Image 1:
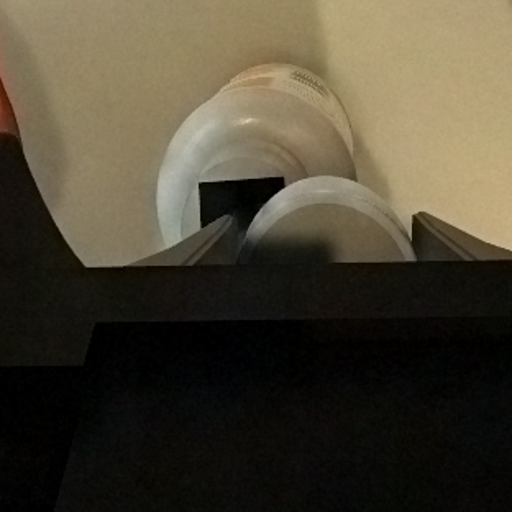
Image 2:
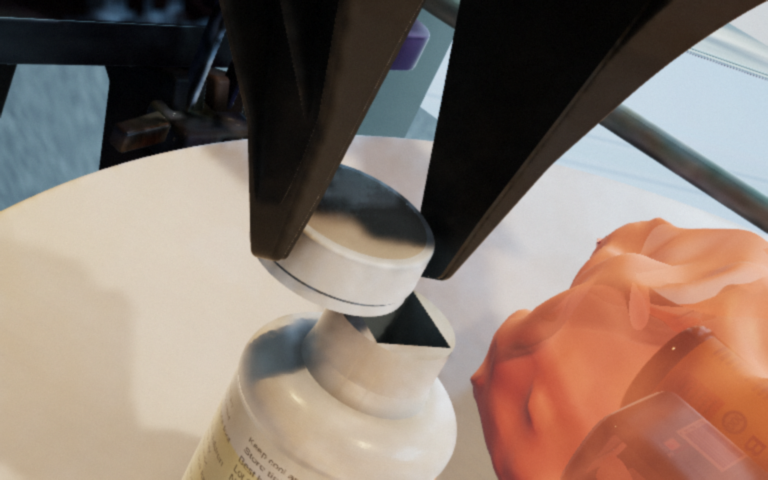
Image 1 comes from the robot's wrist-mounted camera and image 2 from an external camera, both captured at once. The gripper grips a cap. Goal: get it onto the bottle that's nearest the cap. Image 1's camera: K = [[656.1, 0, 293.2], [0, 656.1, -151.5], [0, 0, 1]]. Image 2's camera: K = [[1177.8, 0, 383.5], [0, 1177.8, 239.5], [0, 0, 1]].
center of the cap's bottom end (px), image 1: (327, 268)
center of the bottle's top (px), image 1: (244, 226)
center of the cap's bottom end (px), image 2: (329, 260)
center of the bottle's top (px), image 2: (396, 315)
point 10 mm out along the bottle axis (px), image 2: (414, 282)
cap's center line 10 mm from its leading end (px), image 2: (346, 225)
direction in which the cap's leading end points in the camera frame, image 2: [-0.41, 0.78, 0.47]
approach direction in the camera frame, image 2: [-0.42, 0.79, 0.45]
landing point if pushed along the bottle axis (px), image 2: (314, 289)
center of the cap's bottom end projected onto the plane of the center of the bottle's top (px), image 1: (328, 253)

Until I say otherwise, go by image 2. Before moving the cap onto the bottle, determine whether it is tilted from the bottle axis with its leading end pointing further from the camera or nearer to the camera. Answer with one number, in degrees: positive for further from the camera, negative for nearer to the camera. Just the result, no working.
+1.4

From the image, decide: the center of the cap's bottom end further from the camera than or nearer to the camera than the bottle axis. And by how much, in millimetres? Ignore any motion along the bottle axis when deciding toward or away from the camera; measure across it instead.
nearer, 7.3 mm

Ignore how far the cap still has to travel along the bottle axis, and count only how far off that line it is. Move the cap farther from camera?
Yes

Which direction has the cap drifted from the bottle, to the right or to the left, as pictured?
It has drifted to the left.

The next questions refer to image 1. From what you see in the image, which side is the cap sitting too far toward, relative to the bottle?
The right

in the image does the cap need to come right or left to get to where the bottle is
left
